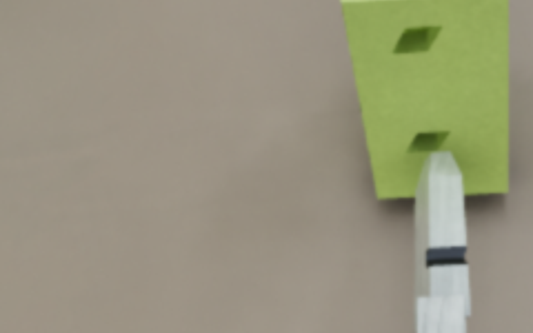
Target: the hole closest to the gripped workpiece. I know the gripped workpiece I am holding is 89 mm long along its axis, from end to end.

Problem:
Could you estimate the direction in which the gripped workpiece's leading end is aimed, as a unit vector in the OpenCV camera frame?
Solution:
[0.01, -0.68, 0.74]
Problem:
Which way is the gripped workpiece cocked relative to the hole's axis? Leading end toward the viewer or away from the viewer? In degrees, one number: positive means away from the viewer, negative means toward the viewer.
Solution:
-3
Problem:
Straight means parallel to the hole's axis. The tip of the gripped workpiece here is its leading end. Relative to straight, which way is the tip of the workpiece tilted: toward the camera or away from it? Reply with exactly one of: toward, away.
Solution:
toward
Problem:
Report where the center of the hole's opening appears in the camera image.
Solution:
(427, 142)
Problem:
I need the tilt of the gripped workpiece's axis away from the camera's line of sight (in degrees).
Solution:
47°
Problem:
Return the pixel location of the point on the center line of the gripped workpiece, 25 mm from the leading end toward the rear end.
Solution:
(439, 218)
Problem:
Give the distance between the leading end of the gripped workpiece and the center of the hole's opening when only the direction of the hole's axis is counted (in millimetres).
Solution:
5.7 mm
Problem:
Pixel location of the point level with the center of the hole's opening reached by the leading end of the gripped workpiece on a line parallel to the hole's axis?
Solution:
(437, 144)
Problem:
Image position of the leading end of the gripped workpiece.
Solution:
(437, 156)
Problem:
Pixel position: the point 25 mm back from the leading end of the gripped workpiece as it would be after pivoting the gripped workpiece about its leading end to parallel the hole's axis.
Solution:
(438, 215)
